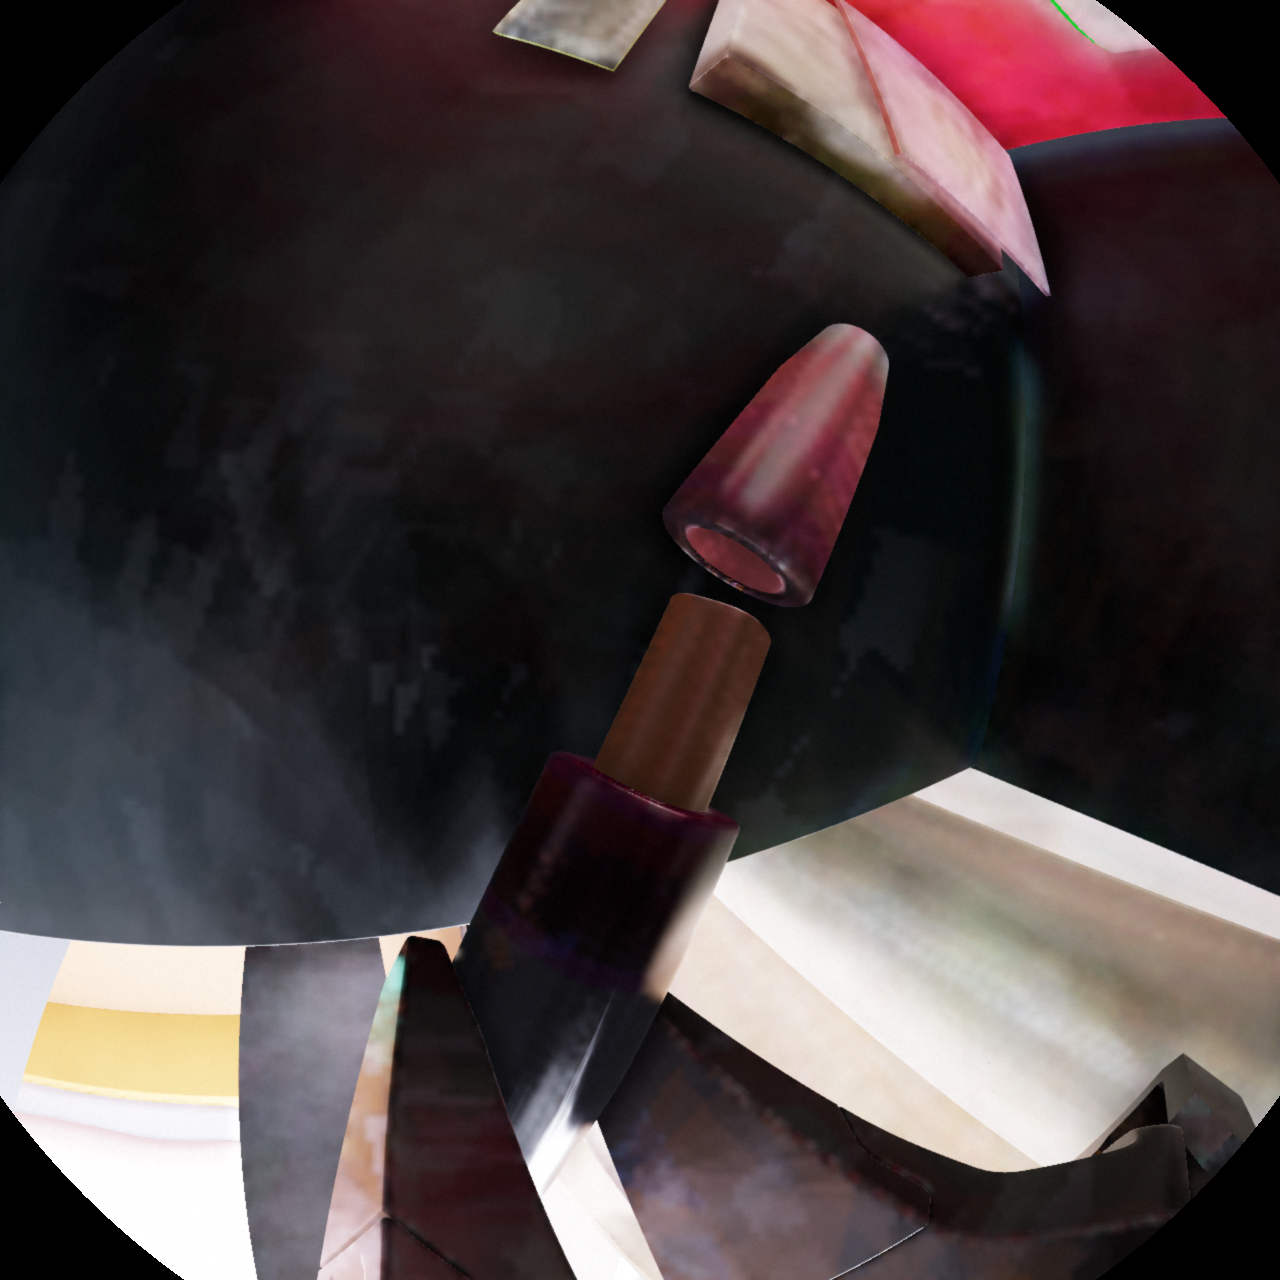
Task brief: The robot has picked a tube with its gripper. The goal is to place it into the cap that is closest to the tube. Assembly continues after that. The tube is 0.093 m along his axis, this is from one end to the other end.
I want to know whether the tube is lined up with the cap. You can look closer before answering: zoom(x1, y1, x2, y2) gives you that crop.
zoom(410, 420, 1020, 1030)
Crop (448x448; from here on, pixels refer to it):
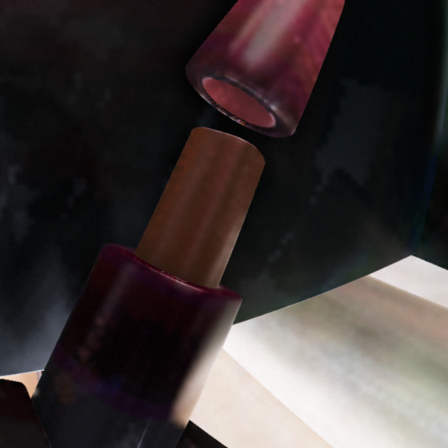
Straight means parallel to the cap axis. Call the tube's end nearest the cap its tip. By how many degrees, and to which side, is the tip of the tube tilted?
9° to the left
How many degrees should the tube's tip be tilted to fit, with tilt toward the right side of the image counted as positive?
9°
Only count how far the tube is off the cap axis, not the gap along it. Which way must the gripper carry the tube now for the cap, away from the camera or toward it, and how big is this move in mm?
Away from the camera, 1.7 mm.
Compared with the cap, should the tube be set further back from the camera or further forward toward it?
Further back
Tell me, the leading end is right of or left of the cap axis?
right
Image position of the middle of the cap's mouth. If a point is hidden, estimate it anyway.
(237, 103)
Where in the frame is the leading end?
(230, 144)
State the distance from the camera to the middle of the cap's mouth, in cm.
6.0 cm
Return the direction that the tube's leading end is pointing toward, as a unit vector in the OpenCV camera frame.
[0.39, -0.91, 0.13]
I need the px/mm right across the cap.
6.7
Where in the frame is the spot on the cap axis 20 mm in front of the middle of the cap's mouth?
(166, 220)
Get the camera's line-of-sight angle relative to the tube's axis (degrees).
77
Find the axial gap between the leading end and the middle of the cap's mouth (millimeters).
6.2
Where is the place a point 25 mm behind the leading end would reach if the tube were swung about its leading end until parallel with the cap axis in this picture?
(136, 295)
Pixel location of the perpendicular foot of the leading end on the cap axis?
(216, 138)
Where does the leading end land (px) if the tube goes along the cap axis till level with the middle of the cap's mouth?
(251, 108)
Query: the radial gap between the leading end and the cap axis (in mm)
2.7
